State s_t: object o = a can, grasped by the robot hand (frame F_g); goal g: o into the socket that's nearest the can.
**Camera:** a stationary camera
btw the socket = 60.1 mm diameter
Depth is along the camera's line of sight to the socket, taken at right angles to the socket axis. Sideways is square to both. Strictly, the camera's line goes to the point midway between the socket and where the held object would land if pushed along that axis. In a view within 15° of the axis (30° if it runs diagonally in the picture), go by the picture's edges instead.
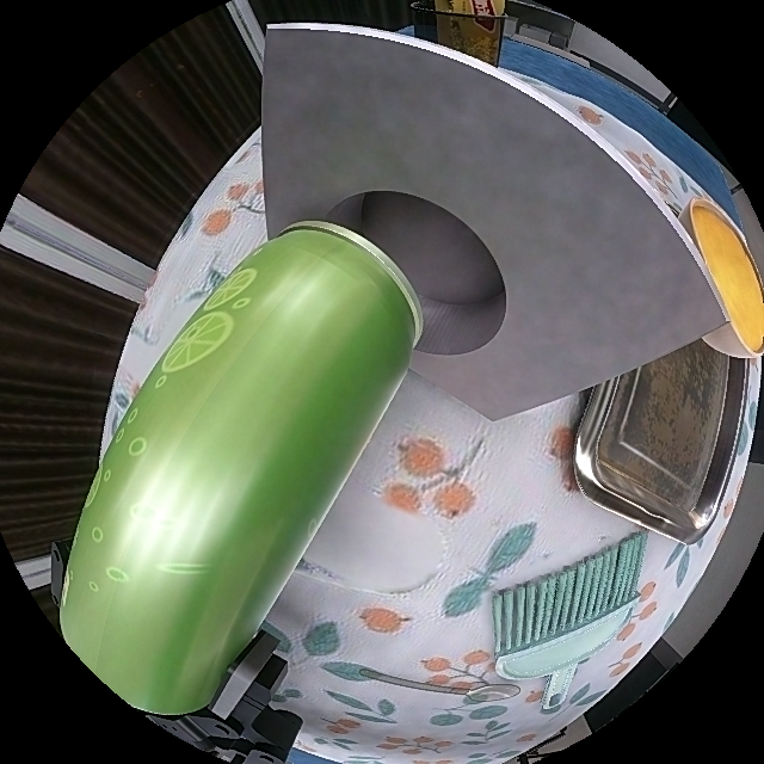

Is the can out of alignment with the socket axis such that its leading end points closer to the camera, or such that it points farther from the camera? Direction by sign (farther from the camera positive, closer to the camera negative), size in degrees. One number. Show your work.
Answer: If it were straight, the can would be seen about 58° from end-on
It's seen about 59° from end-on
Its back end leans 59 - 58 = 1° farther from the camera, so its leading end points closer to the camera
=> -1
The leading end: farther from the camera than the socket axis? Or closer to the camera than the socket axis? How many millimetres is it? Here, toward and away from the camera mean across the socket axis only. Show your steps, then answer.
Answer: Leading end at [342, 295], socket at [402, 287]
Gap along the axis ≈ 6.1 mm
Pushed straight in, it lands at [352, 283]
Its miss has a component of 27.3 px farther from the camera
Scale that way ≈ 1.99 px/mm
Offset = 27.3 / 1.99 = 13.7 mm
=> farther, 13.7 mm
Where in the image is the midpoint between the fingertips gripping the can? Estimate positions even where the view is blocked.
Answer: [170, 581]
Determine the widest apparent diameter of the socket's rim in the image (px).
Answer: 207 px
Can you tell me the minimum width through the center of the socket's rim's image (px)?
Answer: 139 px
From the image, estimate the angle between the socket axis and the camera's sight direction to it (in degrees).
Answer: 49°
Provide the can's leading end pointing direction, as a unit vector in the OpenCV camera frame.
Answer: [0.48, -0.80, 0.36]
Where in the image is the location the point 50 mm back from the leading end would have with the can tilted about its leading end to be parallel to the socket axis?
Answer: [242, 430]
